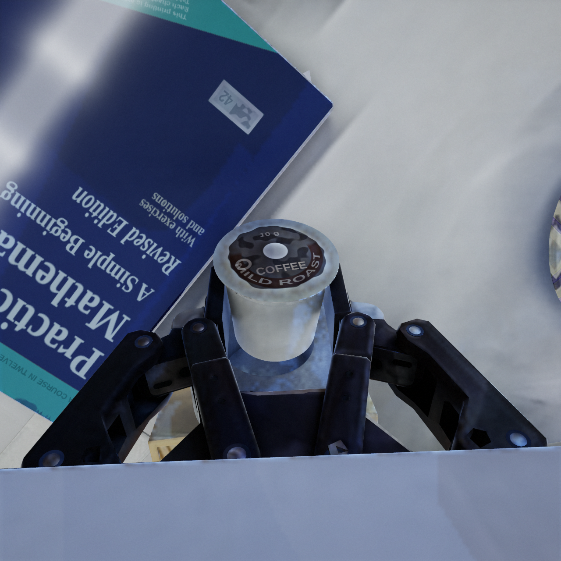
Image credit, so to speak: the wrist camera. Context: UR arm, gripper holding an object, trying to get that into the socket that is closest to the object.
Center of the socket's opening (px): [267, 338]
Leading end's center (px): [274, 330]
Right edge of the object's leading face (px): [314, 330]
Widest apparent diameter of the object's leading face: 80 px
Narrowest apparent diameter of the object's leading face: 61 px
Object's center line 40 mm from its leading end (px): [276, 266]
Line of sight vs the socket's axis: 43°
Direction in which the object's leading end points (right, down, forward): [-0.02, 0.72, 0.69]
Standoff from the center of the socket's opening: 14 mm
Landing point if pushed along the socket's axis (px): [274, 350]
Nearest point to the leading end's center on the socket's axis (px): [267, 318]
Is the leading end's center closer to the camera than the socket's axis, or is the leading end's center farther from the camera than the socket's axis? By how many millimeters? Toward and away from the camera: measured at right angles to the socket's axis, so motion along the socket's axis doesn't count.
Closer, 8 mm
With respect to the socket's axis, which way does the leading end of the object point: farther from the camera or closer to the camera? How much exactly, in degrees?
Farther, 3°
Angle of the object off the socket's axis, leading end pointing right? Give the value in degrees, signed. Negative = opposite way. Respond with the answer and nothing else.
0
